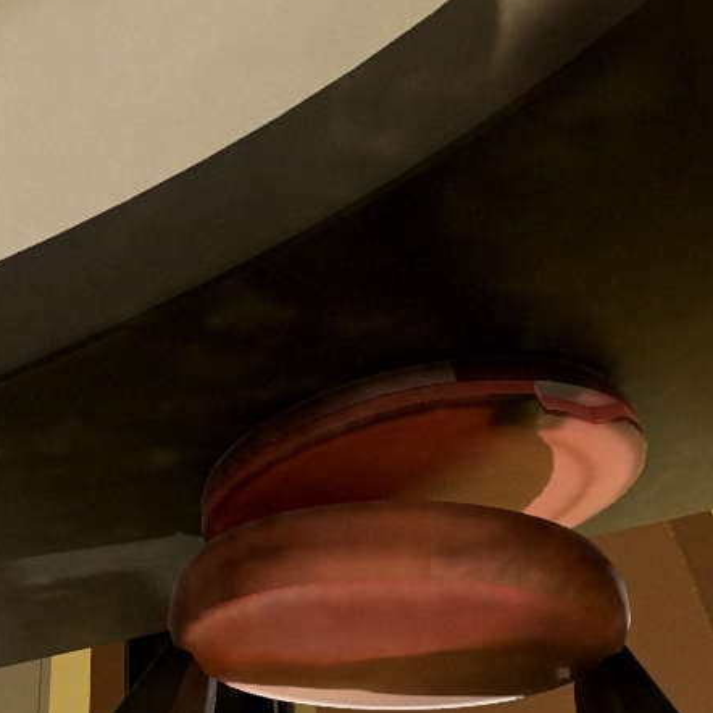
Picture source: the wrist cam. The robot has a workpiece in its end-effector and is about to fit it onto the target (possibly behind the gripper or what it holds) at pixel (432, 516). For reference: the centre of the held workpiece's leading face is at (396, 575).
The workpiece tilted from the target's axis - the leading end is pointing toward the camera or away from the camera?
away

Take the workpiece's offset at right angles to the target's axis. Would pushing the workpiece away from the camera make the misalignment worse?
No

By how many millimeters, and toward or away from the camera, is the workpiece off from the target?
5.2 mm toward the camera.

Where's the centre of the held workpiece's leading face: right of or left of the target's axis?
left

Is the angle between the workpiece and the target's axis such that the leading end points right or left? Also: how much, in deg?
right, 11°

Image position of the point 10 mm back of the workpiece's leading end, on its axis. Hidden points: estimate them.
(396, 654)

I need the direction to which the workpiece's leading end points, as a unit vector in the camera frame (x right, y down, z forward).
[0.01, -0.77, 0.64]

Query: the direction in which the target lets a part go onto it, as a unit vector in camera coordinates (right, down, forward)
[-0.19, -0.79, 0.59]

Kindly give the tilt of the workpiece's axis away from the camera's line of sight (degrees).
70°

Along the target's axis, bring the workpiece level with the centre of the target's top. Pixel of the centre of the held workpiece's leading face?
(384, 513)
